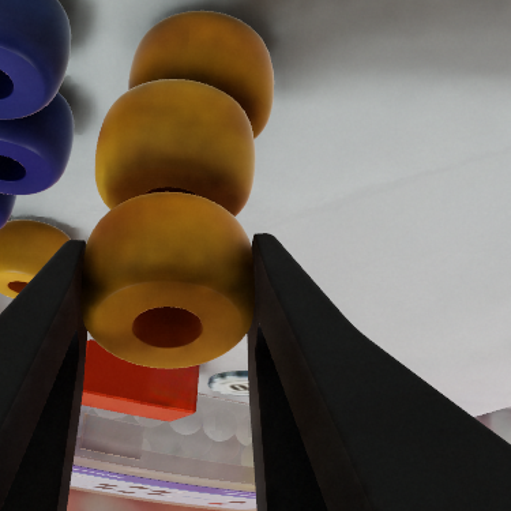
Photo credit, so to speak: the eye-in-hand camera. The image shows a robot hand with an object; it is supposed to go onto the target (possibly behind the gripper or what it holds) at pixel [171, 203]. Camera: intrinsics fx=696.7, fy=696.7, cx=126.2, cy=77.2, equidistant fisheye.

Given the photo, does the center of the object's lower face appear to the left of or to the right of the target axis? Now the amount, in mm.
0.2 mm right
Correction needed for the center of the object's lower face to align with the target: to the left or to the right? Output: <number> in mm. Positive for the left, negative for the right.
+0.2
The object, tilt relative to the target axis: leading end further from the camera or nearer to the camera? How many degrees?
17 degrees further
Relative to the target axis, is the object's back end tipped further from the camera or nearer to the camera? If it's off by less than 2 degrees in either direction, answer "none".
Nearer
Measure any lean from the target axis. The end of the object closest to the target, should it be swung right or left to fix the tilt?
It should be swung right.
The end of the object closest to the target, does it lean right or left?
It leans left.
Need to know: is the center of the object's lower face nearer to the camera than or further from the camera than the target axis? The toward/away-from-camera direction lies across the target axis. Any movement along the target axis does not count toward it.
Further
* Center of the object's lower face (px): (169, 241)
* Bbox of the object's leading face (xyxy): [93, 186, 244, 289]
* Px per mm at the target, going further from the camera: 2.9
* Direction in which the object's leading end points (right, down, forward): [0.06, -0.55, 0.84]
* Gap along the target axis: 6.3 mm
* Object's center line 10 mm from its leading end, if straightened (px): (163, 295)
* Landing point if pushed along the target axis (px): (171, 210)
